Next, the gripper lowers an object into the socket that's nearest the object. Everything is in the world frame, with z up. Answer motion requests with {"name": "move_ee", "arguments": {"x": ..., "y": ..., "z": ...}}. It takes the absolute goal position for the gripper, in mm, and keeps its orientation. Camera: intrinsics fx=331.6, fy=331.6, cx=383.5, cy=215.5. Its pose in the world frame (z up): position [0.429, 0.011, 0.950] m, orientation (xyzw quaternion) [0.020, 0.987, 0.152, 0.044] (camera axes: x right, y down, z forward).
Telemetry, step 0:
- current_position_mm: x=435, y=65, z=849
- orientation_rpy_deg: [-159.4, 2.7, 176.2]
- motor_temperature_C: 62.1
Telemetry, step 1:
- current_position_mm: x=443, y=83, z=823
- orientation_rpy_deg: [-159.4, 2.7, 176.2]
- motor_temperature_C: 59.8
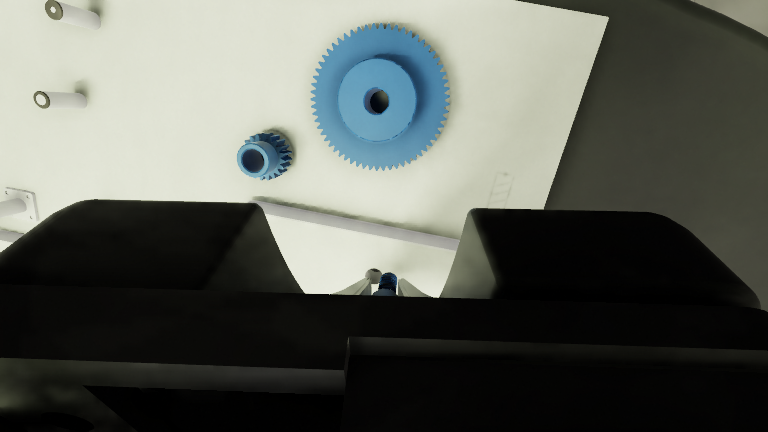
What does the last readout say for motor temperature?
59.8 C

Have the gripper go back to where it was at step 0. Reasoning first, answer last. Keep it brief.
Now at x=443, y=83, z=823
Move by x=-8, y=-18, z=26
x: 443 - 8 = 435
y: 83 - 18 = 65
z: 823 + 26 = 849
=> {"name": "move_ee", "arguments": {"x": 435, "y": 65, "z": 849}}

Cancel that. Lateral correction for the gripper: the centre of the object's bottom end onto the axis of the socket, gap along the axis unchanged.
{"name": "move_ee", "arguments": {"x": 451, "y": 86, "z": 823}}
